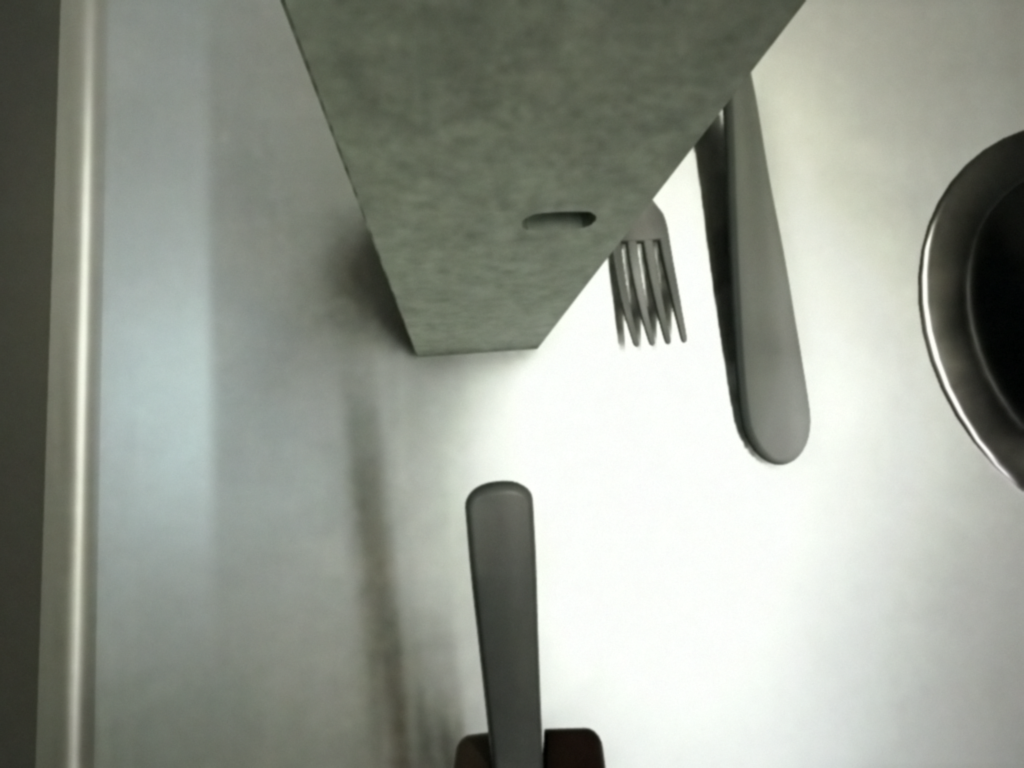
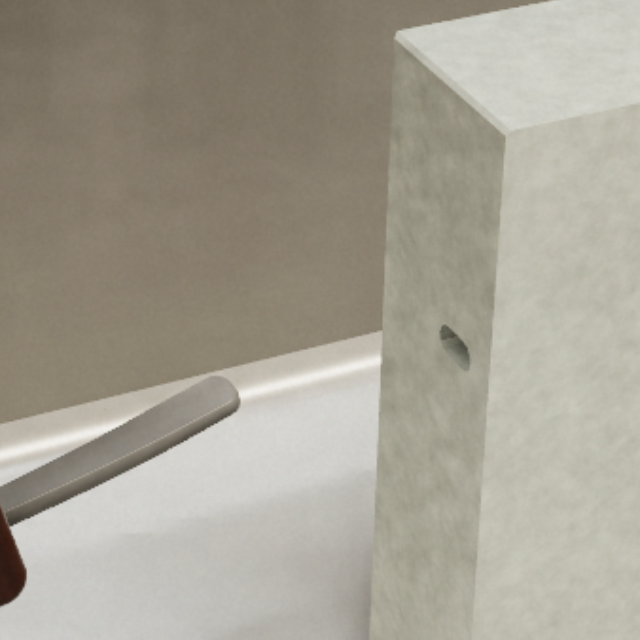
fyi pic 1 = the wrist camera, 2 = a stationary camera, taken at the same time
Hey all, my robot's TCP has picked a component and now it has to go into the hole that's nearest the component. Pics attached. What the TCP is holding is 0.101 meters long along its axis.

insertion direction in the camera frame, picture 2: [0.90, -0.21, 0.38]
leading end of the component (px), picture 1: (497, 482)
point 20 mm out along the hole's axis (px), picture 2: (310, 384)
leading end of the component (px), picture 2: (235, 387)
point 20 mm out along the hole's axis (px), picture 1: (580, 412)
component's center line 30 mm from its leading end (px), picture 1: (515, 734)
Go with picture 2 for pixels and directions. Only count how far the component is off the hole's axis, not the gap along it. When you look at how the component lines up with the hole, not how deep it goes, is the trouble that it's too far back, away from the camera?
Yes
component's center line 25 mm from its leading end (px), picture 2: (56, 484)
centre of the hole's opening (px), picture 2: (455, 347)
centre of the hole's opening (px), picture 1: (559, 221)
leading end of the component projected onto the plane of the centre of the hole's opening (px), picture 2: (421, 340)
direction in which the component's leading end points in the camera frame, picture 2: [0.86, -0.46, 0.21]
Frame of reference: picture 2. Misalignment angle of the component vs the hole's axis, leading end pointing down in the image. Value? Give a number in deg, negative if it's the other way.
-14.2
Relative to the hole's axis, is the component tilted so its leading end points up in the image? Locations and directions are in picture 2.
yes
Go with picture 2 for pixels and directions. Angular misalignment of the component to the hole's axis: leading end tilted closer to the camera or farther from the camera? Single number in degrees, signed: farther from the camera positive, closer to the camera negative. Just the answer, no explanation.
-10.6
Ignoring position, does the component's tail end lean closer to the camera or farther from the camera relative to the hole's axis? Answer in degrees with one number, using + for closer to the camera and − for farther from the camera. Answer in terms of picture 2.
-10.6
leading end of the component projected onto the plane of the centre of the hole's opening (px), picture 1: (476, 241)
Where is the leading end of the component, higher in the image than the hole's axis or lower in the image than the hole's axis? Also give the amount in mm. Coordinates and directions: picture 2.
higher, 1.8 mm
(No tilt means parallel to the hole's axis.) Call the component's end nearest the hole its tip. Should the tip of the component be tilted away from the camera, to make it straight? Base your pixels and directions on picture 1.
Yes
